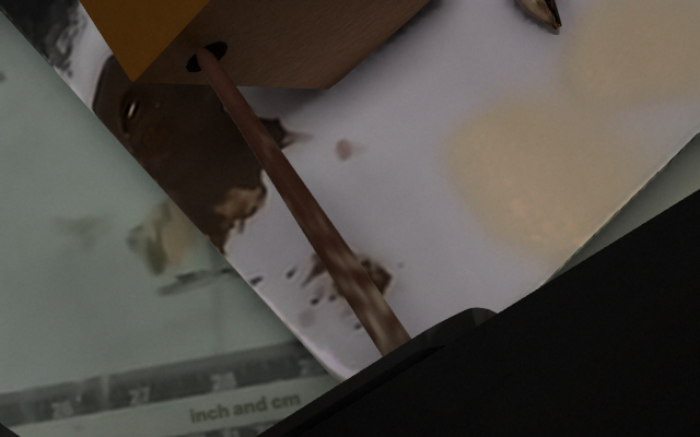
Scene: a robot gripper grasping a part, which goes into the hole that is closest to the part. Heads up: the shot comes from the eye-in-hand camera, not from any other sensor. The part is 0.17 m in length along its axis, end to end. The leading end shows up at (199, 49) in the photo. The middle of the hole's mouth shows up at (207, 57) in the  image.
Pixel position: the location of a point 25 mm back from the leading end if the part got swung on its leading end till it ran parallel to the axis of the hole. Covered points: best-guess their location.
(278, 169)
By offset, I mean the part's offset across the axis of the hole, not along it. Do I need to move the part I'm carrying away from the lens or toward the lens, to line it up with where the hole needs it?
I need to move it away from the lens.
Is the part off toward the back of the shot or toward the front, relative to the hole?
Toward the front
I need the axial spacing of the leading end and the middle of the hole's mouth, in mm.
0.8
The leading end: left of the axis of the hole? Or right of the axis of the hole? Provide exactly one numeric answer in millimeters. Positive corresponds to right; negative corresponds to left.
-0.4
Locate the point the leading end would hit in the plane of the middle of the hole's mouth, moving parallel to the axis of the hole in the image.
(197, 46)
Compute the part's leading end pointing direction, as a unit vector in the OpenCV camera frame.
[-0.55, -0.83, 0.07]
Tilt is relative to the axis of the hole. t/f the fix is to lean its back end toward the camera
true
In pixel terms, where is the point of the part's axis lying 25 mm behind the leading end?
(280, 171)
